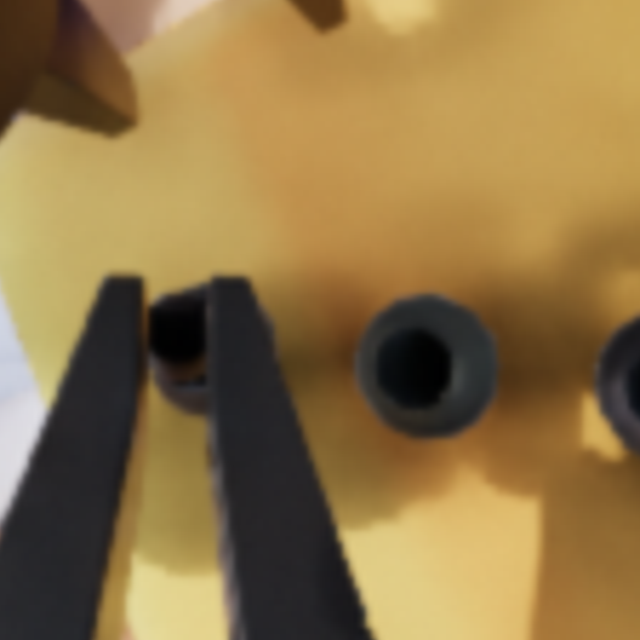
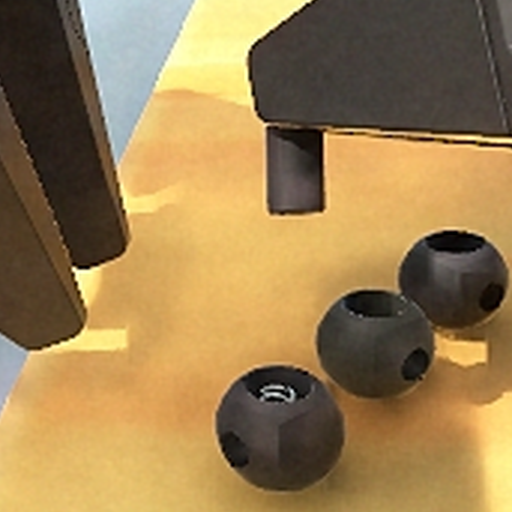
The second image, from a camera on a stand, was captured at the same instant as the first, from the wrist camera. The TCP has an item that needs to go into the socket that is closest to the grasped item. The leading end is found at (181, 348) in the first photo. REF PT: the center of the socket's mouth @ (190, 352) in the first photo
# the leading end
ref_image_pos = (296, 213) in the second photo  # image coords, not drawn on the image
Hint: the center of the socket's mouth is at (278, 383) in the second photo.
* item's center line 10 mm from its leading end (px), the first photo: (179, 331)
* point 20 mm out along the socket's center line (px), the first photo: (122, 357)
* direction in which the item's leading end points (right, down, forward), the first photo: [0.02, 0.36, 0.93]
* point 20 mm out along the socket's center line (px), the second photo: (275, 254)
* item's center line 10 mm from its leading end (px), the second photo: (294, 141)
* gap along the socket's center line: 22 mm
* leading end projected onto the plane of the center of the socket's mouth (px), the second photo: (298, 355)
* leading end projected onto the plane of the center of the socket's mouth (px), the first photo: (252, 343)

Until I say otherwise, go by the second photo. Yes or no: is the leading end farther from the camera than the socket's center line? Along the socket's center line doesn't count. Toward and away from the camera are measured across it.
yes

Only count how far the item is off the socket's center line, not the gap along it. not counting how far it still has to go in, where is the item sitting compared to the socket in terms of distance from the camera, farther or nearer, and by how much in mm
farther, 8 mm

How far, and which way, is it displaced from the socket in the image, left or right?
3 mm right

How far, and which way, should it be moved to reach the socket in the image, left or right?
3 mm left

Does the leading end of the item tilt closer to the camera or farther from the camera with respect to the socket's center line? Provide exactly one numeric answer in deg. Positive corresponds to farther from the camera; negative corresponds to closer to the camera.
-24.9

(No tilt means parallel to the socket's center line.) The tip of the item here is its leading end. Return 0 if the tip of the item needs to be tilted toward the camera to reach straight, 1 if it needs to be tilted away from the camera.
1

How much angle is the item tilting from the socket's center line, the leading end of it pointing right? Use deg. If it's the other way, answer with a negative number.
0.8

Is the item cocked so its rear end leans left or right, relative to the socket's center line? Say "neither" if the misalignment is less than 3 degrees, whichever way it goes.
neither

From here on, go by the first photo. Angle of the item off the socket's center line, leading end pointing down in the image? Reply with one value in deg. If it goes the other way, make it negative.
9.8

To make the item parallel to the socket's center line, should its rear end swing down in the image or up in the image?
down

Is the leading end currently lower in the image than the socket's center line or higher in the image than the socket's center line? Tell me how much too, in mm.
higher, 1 mm
